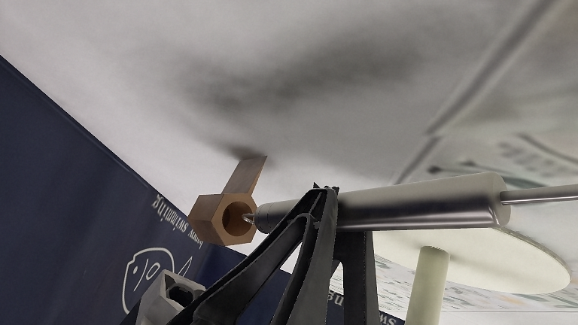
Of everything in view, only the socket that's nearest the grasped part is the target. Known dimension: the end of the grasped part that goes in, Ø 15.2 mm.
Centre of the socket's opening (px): (238, 218)
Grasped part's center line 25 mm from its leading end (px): (275, 217)
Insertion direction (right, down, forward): [-0.60, 0.10, 0.80]
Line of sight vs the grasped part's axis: 34°
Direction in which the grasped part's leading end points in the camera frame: [-0.65, 0.18, 0.73]
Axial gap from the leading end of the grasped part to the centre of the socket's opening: 10 mm
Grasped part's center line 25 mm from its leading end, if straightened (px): (272, 222)
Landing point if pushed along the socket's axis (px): (238, 219)

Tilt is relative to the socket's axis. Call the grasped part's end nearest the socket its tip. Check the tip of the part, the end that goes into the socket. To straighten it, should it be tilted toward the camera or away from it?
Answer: Away from it

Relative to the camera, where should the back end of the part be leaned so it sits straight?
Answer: Toward the camera

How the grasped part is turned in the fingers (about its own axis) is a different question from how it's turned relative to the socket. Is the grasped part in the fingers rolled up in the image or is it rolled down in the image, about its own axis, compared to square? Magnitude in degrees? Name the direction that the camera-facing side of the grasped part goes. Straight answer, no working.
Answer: 2° down
